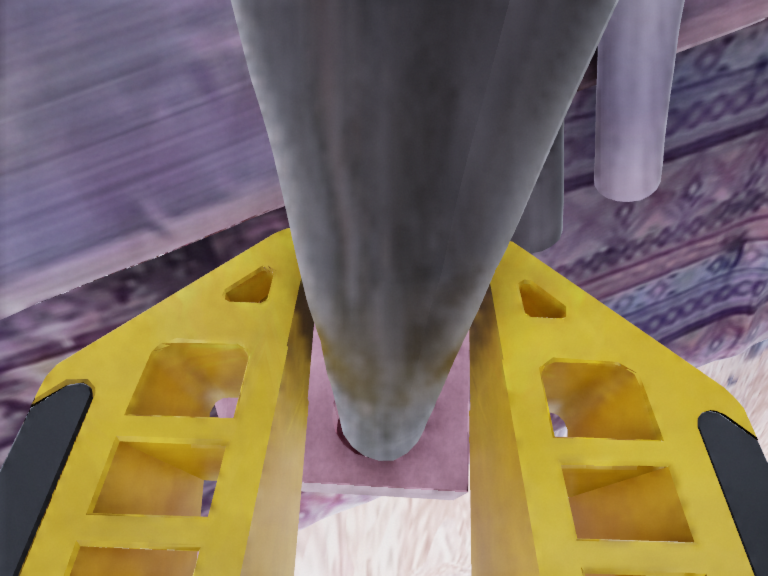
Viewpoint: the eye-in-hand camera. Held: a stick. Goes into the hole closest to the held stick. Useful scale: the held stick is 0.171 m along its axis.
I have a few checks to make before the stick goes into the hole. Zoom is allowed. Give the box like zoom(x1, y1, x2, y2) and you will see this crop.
zoom(300, 310, 500, 510)
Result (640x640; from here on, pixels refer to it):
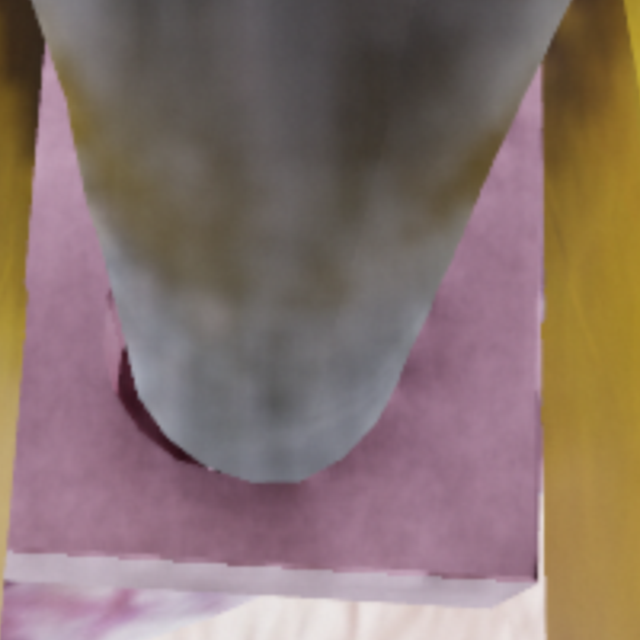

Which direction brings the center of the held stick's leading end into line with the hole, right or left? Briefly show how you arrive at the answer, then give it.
Leading end at x=265, y=344, hole at x=238, y=334
Gap along the axis ≈ 13.6 mm
Pushed straight in, it lands at x=262, y=371
Its miss has a component of 23.9 px right
Scale that way ≈ 11.51 px/mm
Offset = 23.9 / 11.51 = 2.1 mm
Answer: Left

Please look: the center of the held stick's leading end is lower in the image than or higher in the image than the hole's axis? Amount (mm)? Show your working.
Leading end at x=265, y=344, hole at x=238, y=334
Gap along the axis ≈ 13.6 mm
Pushed straight in, it lands at x=262, y=371
Its miss has a component of 36.6 px down in the image
Scale that way ≈ 11.56 px/mm
Offset = 36.6 / 11.56 = 3.2 mm
Answer: Lower, 3.2 mm
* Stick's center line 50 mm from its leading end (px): x=278, y=199
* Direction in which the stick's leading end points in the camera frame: [-0.02, 0.35, 0.94]
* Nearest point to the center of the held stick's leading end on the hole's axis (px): x=240, y=305
